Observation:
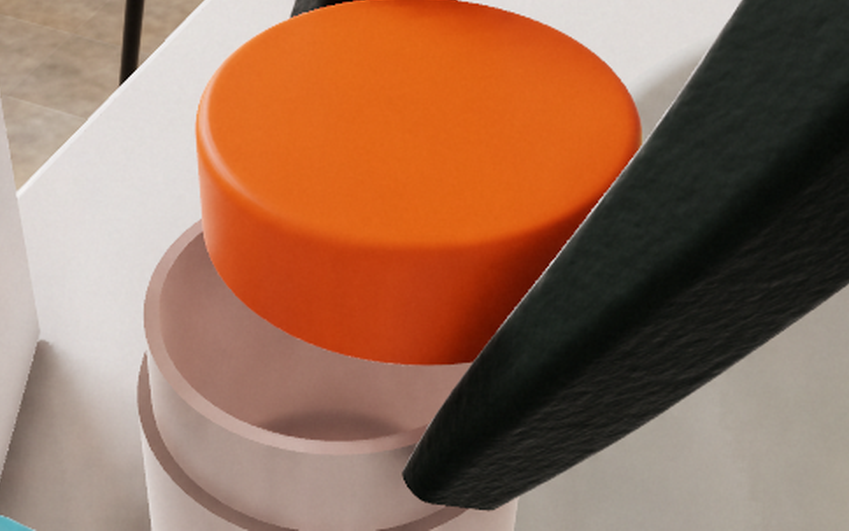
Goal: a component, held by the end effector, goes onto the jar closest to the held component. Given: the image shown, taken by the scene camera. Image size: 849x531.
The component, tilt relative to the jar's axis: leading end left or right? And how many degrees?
1 degree right
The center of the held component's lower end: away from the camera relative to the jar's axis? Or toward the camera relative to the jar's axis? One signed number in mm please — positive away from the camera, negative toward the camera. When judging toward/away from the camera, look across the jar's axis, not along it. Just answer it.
7.0
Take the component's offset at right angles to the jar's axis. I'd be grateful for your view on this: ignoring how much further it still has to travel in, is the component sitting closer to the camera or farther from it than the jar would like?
farther
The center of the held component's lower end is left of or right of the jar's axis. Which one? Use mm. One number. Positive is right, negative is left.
9.8
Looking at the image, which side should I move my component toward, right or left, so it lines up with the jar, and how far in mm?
Left, 9.8 mm
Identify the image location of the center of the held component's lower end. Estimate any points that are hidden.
(411, 213)
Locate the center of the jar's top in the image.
(333, 302)
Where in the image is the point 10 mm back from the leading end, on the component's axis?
(413, 153)
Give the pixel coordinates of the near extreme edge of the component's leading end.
(411, 367)
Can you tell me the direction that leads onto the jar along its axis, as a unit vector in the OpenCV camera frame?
[0.03, 0.80, 0.59]
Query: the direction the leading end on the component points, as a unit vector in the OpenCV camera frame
[0.04, 0.81, 0.58]
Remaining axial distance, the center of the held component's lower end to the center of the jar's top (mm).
10.1 mm
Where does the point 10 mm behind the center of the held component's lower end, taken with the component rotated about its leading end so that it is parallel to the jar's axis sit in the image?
(414, 154)
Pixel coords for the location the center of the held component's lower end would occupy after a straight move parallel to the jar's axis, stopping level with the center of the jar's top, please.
(408, 270)
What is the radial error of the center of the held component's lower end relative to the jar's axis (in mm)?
12.0
